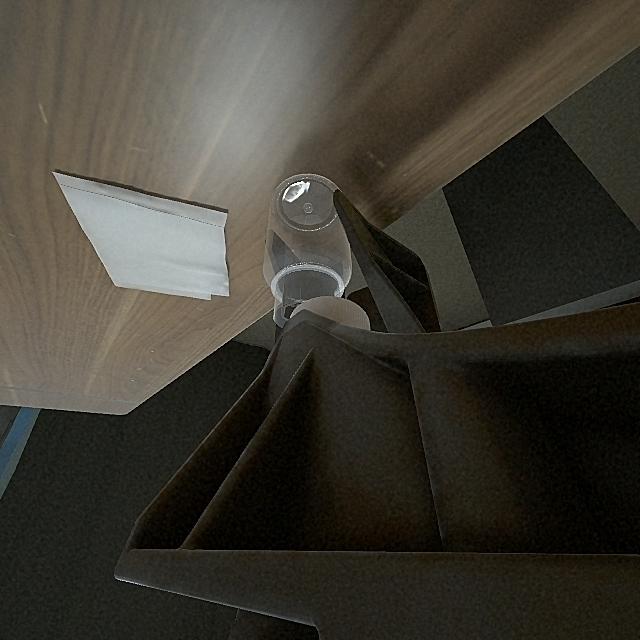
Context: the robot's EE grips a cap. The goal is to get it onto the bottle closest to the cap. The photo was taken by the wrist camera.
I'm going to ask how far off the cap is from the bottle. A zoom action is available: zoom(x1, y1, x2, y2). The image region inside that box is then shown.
zoom(260, 240, 430, 410)
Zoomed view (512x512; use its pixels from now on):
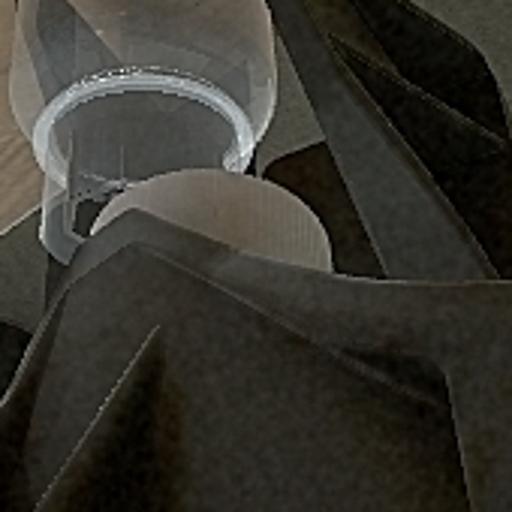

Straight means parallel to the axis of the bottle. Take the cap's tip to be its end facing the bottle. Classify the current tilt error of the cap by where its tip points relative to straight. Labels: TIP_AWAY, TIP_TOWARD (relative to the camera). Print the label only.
TIP_AWAY

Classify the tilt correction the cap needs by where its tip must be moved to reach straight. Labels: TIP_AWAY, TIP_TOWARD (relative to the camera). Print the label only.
TIP_TOWARD

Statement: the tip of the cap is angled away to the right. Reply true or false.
true

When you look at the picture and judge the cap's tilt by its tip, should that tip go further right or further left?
The tip should go further left.
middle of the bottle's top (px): (143, 223)
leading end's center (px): (208, 261)
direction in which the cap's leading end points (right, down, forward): [0.06, -0.70, 0.71]
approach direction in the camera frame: [-0.02, -0.88, 0.48]
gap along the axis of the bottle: 7.1 mm
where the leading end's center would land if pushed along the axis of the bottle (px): (206, 221)
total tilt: 16.9°
